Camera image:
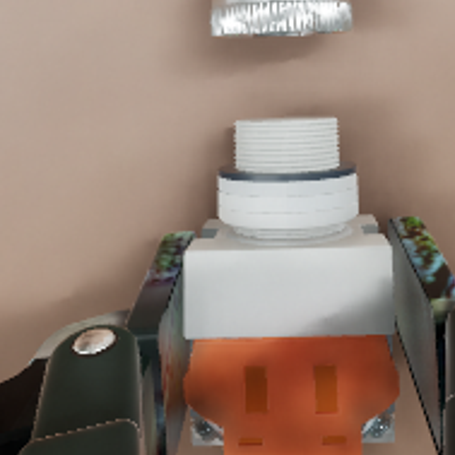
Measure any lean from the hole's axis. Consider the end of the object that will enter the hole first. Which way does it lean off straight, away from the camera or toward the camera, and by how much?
Away from the camera, 4°
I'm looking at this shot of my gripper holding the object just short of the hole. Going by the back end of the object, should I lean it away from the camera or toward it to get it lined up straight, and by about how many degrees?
Away from the camera, 4°
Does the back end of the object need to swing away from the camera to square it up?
Yes
